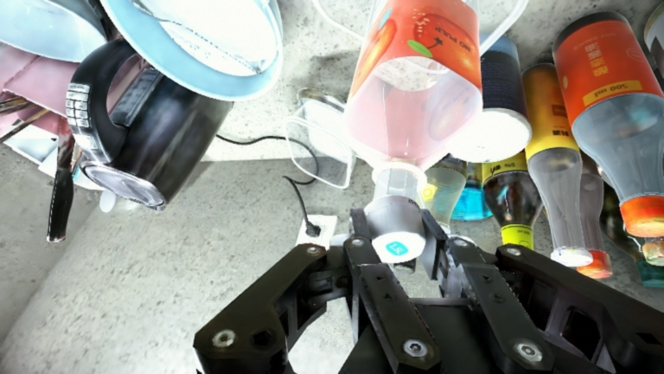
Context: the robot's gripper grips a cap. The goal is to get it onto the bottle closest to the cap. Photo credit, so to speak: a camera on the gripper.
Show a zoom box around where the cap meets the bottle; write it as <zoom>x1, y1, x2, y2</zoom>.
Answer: <zoom>320, 150, 430, 260</zoom>
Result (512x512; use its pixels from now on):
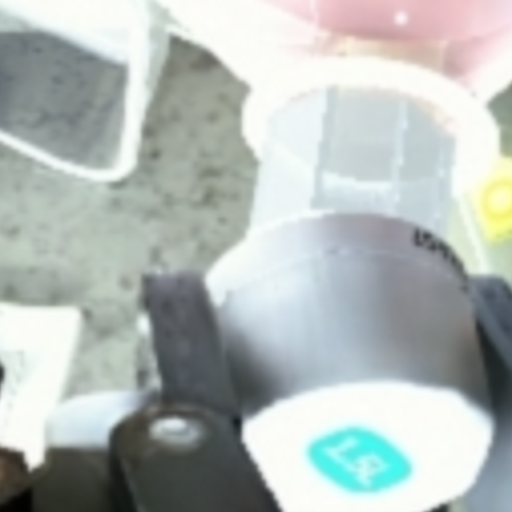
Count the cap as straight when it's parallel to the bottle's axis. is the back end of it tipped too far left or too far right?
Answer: right
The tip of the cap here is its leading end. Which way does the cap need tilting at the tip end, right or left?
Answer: Right
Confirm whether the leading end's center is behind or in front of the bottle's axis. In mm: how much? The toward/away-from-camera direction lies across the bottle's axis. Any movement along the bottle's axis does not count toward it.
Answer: In front, 8 mm
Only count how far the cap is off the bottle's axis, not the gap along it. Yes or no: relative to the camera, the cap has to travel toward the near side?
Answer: No
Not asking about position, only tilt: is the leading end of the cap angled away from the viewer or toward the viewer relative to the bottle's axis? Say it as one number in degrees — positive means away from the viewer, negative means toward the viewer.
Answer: 12
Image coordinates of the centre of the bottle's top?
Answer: (341, 262)
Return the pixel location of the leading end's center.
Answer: (330, 299)
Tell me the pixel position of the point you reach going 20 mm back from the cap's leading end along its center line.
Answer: (356, 444)
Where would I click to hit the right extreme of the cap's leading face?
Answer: (466, 293)
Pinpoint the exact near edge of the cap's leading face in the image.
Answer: (335, 209)
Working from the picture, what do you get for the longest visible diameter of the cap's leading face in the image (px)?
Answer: 271 px
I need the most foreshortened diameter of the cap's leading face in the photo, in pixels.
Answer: 164 px
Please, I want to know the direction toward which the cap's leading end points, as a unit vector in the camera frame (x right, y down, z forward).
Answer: [0.00, -0.72, 0.69]
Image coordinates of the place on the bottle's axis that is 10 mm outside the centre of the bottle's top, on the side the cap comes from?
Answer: (331, 334)
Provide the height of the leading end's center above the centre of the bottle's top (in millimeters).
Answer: 9 mm
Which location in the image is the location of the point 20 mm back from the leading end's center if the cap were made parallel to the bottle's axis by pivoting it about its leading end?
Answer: (309, 459)
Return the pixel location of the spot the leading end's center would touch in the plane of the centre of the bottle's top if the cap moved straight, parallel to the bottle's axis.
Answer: (340, 232)
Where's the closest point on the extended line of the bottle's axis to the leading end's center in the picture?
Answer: (332, 328)
